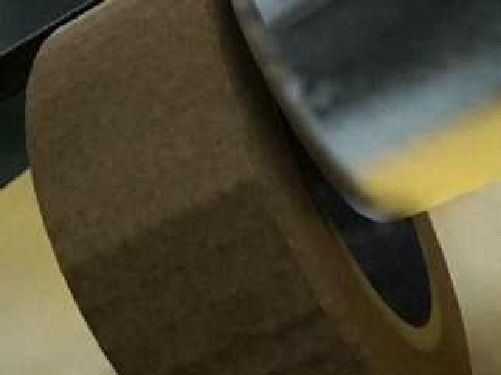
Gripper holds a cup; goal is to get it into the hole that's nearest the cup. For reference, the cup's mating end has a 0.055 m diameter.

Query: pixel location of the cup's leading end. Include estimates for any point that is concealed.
(303, 91)
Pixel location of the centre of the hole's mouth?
(365, 186)
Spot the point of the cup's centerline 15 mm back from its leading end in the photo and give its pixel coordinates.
(384, 46)
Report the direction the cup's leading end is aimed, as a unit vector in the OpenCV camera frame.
[-0.88, 0.43, 0.21]
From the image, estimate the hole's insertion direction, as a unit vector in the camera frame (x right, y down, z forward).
[-0.89, 0.38, 0.26]
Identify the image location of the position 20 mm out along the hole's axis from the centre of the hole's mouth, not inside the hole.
(461, 141)
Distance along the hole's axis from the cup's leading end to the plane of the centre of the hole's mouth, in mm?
2 mm
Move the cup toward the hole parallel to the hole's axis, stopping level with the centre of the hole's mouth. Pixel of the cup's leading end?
(293, 96)
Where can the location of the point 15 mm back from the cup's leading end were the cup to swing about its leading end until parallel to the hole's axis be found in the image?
(385, 49)
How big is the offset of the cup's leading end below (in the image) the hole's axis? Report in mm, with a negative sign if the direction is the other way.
-19
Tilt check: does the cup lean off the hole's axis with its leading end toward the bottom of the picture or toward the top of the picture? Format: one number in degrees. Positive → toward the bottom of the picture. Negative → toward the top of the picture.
2
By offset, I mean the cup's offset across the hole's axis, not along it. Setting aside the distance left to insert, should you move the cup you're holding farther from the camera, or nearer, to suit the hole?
Farther
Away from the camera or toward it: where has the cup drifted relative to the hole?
Toward it
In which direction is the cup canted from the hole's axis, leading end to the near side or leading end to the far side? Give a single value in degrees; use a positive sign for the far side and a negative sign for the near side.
-3
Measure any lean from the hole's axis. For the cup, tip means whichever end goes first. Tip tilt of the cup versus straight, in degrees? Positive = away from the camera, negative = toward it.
-3°
